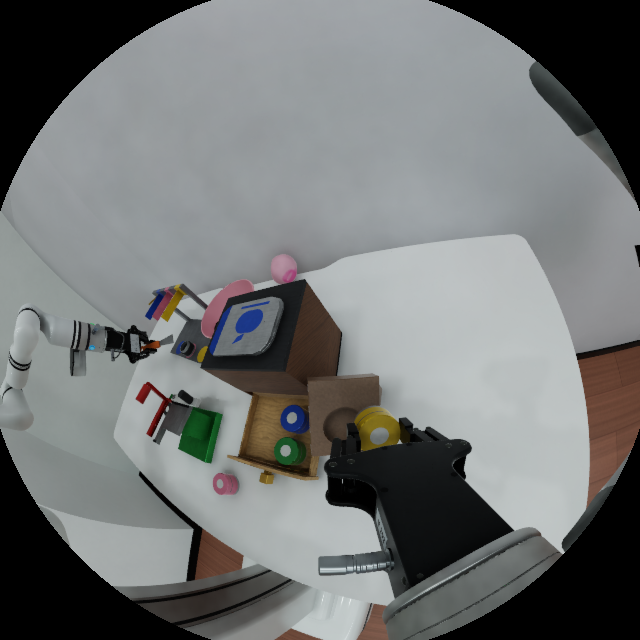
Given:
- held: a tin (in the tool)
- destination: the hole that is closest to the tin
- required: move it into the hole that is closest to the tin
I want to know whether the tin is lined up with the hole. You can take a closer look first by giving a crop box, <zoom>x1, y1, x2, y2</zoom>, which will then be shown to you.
<zoom>300, 360, 420, 480</zoom>
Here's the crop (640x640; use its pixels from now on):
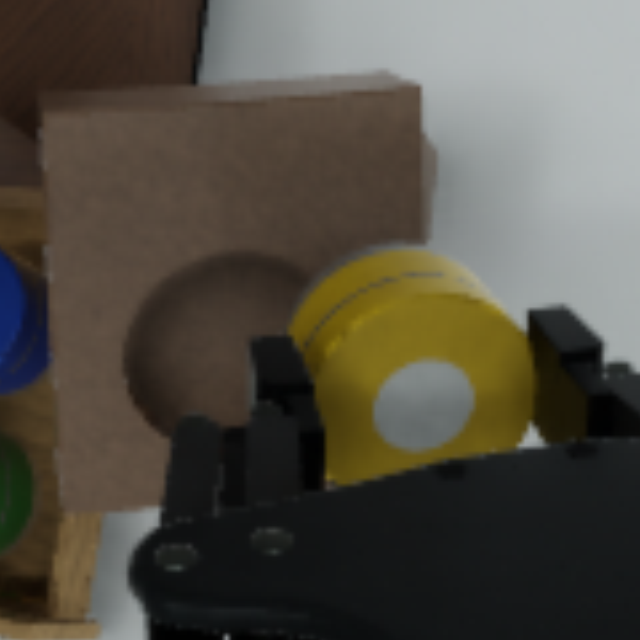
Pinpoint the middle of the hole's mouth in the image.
(234, 356)
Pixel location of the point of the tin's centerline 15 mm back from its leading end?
(407, 376)
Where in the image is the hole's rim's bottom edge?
(231, 454)
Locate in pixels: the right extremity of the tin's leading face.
(491, 335)
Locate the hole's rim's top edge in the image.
(236, 252)
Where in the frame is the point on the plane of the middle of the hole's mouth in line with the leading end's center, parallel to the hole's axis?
(340, 291)
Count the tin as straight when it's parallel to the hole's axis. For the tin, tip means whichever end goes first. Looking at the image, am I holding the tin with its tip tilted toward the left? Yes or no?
No
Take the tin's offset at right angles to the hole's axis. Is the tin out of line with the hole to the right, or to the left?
right
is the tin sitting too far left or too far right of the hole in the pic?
too far right
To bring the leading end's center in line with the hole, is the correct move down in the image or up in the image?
Down
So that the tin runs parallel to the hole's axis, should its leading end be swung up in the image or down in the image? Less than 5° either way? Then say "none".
none
